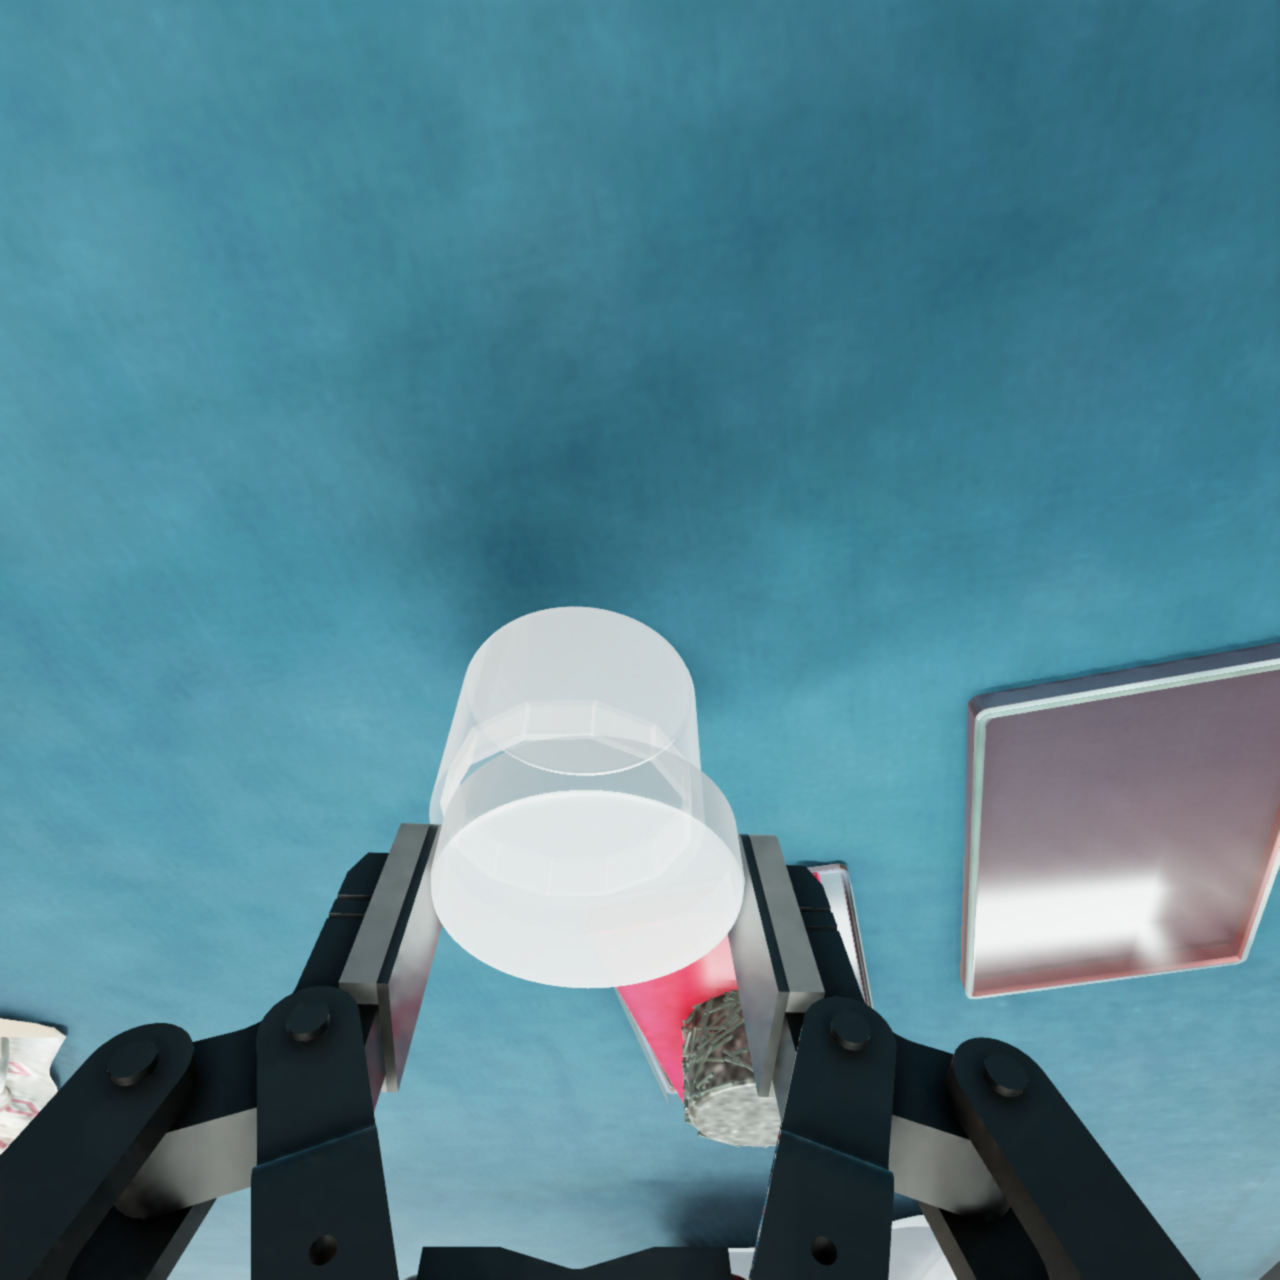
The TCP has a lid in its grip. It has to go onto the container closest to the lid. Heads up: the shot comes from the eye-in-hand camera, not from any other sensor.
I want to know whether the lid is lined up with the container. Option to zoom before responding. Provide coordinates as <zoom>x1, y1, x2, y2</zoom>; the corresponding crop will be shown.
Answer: <zoom>370, 660, 880, 1170</zoom>
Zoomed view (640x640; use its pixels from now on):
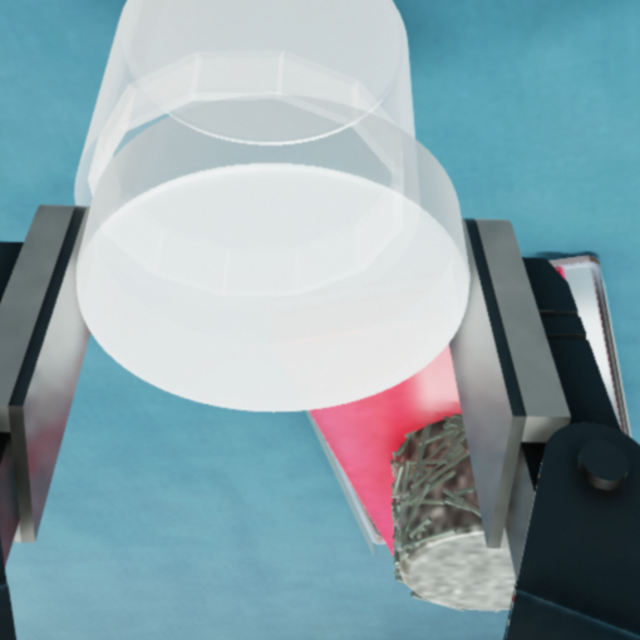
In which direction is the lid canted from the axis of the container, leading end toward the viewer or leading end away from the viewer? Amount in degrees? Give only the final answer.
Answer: Away, 3°
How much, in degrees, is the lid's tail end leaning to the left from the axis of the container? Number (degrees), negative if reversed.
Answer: -1
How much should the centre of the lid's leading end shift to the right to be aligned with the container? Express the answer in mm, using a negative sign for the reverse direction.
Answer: -4.3
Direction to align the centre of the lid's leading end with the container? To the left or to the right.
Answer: Left
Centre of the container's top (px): (249, 204)
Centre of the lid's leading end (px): (276, 232)
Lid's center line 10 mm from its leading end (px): (274, 289)
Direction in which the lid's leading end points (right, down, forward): [-0.02, -0.57, 0.82]
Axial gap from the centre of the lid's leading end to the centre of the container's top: 4.8 mm
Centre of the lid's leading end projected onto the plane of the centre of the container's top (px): (278, 206)
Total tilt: 3°
